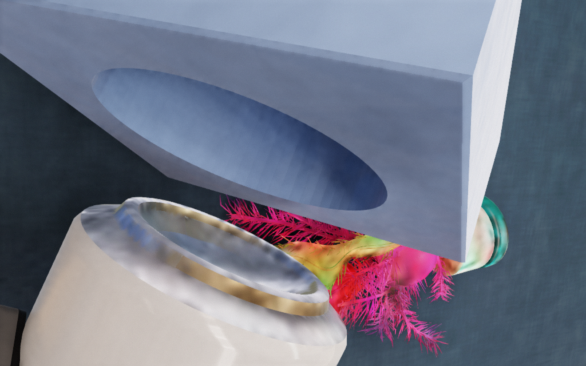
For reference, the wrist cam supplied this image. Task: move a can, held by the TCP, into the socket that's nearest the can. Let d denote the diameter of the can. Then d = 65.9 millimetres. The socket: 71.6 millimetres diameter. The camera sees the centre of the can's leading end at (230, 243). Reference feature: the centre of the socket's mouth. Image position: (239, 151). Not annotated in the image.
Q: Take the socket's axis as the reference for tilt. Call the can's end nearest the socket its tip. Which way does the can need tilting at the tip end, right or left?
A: Left
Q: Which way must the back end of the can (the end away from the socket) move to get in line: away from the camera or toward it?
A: Toward it
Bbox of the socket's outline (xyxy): [92, 68, 386, 210]
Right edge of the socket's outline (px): (379, 206)
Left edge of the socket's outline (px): (94, 93)
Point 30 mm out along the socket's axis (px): (191, 271)
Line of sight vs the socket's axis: 75°
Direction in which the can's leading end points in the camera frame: [0.44, -0.90, -0.07]
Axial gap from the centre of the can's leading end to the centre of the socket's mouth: 21 mm
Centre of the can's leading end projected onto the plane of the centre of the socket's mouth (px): (263, 159)
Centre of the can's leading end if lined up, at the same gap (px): (206, 234)
